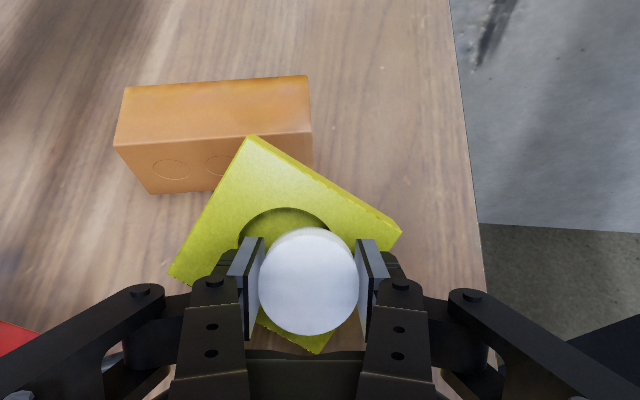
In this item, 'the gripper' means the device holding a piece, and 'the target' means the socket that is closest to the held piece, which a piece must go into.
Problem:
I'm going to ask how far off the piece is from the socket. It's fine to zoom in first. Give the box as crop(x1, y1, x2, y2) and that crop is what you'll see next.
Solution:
crop(150, 110, 410, 370)
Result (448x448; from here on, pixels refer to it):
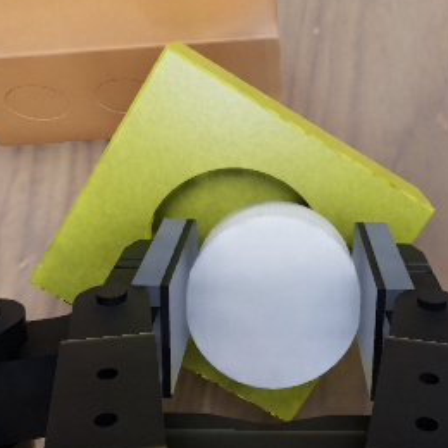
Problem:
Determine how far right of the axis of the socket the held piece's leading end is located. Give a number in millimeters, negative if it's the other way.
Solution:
+10
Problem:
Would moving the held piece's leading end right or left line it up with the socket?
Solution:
left
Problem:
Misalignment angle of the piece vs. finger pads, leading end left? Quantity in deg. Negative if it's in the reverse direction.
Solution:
0
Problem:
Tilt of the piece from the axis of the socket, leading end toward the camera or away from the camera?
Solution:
away
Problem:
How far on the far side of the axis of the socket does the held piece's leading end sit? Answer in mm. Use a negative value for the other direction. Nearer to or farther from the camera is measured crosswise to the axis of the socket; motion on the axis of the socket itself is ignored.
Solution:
+3
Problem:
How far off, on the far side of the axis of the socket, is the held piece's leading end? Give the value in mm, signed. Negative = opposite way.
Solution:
+3
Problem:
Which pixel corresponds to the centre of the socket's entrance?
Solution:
(234, 256)
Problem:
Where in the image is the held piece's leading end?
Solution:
(274, 278)
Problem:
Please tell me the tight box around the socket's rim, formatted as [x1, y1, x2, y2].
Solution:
[142, 167, 325, 340]
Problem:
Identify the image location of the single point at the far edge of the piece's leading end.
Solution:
(269, 355)
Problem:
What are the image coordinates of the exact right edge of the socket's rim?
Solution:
(325, 261)
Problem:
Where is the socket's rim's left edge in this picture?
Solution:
(142, 251)
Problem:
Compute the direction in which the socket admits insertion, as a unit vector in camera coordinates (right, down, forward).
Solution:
[-0.03, -0.21, 0.98]
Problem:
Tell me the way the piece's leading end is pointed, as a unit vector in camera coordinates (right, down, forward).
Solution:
[-0.02, -0.11, 0.99]
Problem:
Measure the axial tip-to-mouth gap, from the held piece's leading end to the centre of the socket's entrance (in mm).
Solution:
4 mm
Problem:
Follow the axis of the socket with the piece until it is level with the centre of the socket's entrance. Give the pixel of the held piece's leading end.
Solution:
(274, 272)
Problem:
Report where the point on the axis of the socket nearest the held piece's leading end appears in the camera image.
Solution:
(233, 262)
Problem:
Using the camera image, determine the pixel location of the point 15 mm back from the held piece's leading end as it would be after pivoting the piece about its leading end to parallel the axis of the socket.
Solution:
(274, 306)
